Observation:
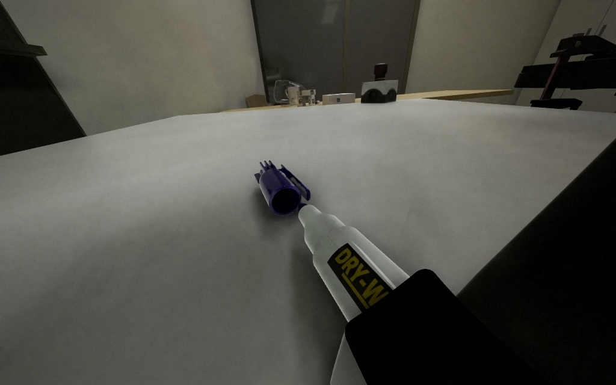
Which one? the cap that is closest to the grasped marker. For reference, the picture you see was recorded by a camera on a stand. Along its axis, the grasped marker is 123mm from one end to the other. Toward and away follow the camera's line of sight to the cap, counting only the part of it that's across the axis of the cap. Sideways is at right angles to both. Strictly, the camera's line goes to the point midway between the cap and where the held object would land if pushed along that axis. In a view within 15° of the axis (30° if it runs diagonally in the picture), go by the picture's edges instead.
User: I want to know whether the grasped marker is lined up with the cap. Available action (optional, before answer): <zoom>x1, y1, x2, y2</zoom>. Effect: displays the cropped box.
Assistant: <zoom>240, 150, 350, 260</zoom>
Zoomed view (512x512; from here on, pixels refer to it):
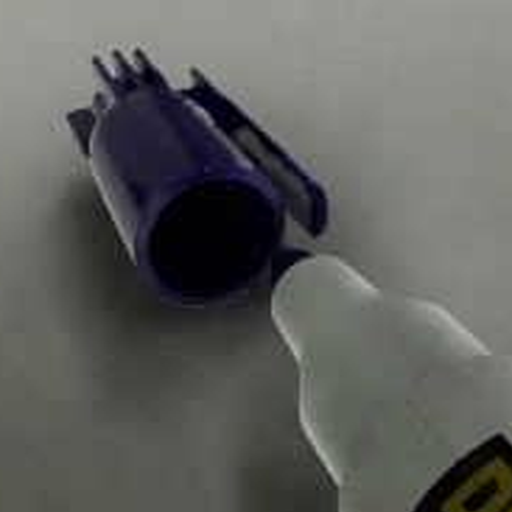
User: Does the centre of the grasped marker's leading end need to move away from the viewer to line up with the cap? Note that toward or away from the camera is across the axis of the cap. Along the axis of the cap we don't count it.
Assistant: Yes
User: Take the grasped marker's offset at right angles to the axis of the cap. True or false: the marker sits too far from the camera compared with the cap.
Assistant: False
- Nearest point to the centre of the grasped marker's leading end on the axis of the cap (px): (254, 299)
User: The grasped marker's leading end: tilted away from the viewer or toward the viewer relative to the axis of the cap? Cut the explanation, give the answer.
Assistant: Away
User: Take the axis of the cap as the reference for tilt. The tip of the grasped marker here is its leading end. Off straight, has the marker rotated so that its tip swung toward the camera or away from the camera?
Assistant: Away from the camera
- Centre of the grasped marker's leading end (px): (279, 255)
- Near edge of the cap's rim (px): (178, 192)
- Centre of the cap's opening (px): (213, 239)
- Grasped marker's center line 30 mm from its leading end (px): (470, 484)
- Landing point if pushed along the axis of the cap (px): (235, 199)
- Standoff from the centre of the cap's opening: 11.2 mm
